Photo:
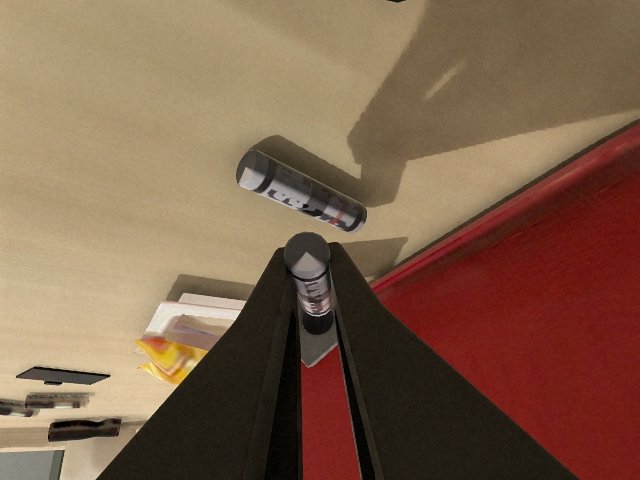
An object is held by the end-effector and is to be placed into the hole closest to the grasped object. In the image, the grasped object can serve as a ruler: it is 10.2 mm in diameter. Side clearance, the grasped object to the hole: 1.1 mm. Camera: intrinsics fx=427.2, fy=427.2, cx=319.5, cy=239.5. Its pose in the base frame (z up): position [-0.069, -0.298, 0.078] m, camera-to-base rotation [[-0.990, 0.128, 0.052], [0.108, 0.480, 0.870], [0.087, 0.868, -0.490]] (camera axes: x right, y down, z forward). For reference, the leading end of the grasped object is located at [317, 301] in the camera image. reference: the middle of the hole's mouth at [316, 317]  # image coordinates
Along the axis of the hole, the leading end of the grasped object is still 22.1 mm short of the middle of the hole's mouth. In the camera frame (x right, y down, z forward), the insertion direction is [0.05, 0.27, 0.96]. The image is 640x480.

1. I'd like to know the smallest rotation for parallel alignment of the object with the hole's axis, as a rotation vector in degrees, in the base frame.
[-7, 0, 0]
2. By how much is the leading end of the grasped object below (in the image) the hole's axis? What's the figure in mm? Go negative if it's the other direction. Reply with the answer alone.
-3
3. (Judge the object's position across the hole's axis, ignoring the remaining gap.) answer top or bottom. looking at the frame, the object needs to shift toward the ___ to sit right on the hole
bottom
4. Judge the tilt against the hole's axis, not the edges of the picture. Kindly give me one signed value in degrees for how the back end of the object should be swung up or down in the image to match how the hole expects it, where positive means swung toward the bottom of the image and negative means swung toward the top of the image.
+7°
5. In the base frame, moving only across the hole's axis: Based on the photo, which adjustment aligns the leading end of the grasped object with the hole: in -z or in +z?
+z
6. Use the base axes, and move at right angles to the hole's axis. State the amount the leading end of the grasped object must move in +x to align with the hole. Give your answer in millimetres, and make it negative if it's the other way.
+2
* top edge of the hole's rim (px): [316, 300]
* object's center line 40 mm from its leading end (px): [307, 258]
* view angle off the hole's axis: 6°
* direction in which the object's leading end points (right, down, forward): [0.05, 0.38, 0.92]
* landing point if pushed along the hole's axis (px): [320, 309]
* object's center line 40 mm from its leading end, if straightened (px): [308, 278]
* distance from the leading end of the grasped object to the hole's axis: 3 mm
